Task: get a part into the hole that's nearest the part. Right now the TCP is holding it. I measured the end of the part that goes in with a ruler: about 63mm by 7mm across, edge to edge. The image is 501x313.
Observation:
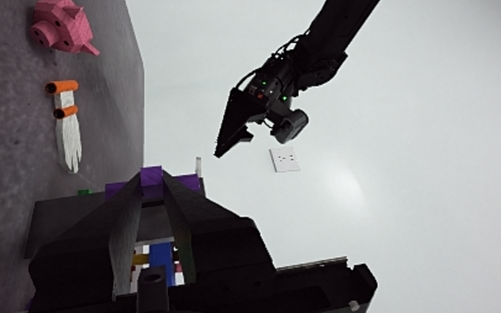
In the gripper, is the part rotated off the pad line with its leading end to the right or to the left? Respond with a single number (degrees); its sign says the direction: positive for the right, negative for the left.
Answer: 0
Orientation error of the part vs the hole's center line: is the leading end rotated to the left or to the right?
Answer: Left
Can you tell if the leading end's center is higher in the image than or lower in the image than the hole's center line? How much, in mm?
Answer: Lower, 1.5 mm
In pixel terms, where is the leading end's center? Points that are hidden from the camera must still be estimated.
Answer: [155, 201]
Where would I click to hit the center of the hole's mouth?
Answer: [148, 202]
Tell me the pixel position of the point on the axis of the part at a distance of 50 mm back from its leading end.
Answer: [153, 187]
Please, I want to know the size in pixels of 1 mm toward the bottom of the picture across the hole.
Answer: 1.1
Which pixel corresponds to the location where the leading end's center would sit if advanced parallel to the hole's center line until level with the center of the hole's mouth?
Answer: [156, 203]
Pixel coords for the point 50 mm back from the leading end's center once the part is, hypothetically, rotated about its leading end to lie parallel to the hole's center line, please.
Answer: [144, 187]
